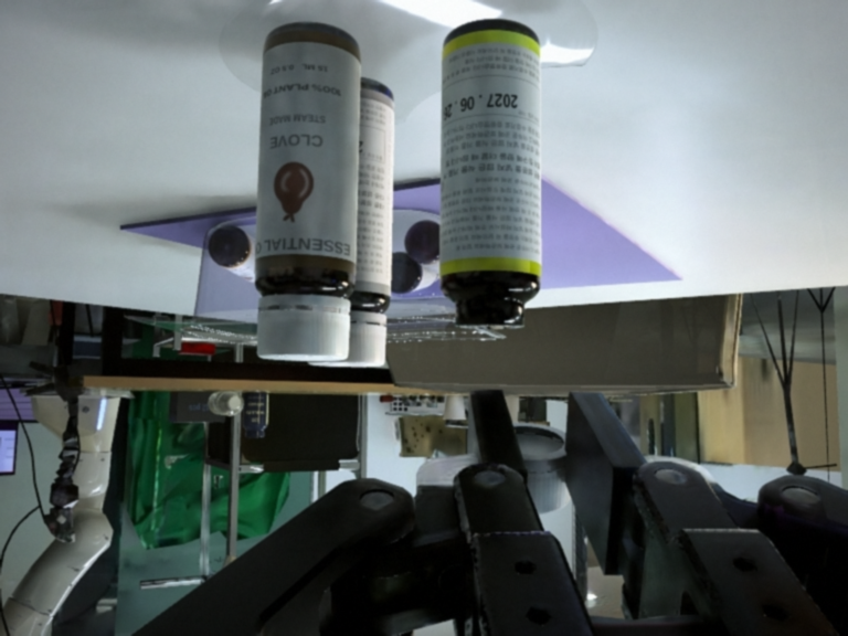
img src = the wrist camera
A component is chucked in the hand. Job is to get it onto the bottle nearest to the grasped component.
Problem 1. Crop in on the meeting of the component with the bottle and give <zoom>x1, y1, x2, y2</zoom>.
<zoom>420, 280, 640, 500</zoom>
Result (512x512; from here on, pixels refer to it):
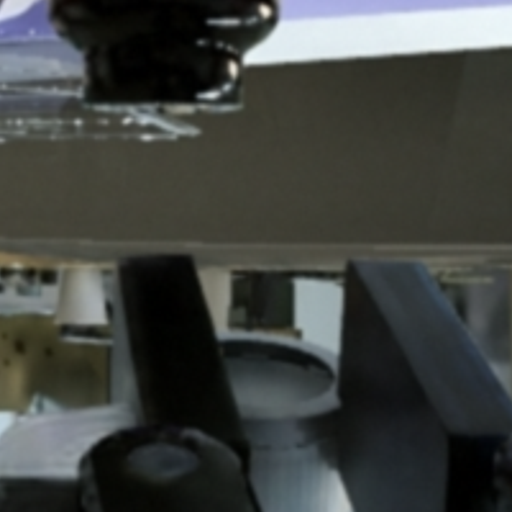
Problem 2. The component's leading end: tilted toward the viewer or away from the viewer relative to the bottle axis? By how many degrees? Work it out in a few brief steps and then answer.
If it were straight, the component would be seen about 93° from end-on
It's seen about 113° from end-on
Its rear end leans 113 - 93 = 20° away from the viewer, so its leading end points toward the viewer
Answer: Toward, 20 degrees
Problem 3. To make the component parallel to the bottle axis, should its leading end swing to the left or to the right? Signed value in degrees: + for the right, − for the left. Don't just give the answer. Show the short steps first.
Leading end at (251, 371)
10 mm back along its center line: (246, 463)
If it were straight, that would be at (251, 473)
The difference has a component of 3.9 px to the left
At about 10.09 px/mm, that's 3.9 / 10.09 = 0.4 mm
Its rear end leans asin(0.4 / 10) = 2° that way, so its leading end points to the right
Answer: -2
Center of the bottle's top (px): (162, 106)
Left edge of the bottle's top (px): (82, 105)
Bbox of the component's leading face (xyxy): [144, 330, 361, 417]
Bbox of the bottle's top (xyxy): [83, 97, 243, 113]
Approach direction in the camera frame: [0.01, -0.99, 0.11]
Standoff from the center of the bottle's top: 26.1 mm
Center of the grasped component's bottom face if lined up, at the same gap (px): (161, 370)
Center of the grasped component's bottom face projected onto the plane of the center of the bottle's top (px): (251, 109)
